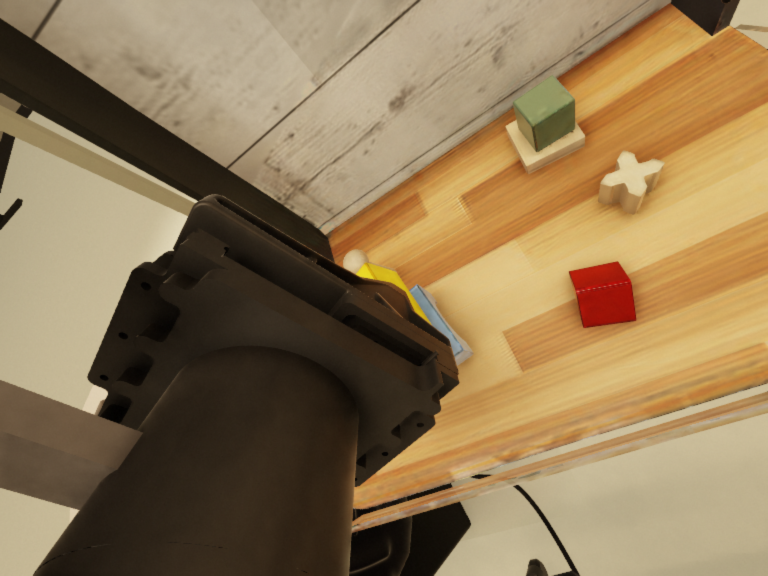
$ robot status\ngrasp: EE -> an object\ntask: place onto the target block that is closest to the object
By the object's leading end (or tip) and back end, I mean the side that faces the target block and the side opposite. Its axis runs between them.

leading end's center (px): (403, 319)
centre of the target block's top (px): (422, 327)
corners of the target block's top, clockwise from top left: (386, 307), (417, 282), (464, 349), (428, 375)
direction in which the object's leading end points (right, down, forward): [0.67, 0.18, 0.72]
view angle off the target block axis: 24 degrees
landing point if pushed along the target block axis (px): (423, 327)
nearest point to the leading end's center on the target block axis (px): (403, 318)
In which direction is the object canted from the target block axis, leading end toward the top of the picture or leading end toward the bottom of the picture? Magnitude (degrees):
up, 8 degrees
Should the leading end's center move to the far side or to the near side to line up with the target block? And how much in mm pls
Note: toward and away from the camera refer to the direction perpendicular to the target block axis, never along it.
far side, 0.5 mm
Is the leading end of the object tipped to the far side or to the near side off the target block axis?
near side
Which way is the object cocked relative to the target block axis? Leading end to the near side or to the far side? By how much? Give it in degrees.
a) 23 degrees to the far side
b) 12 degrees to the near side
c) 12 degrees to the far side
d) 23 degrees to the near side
b
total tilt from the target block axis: 14 degrees
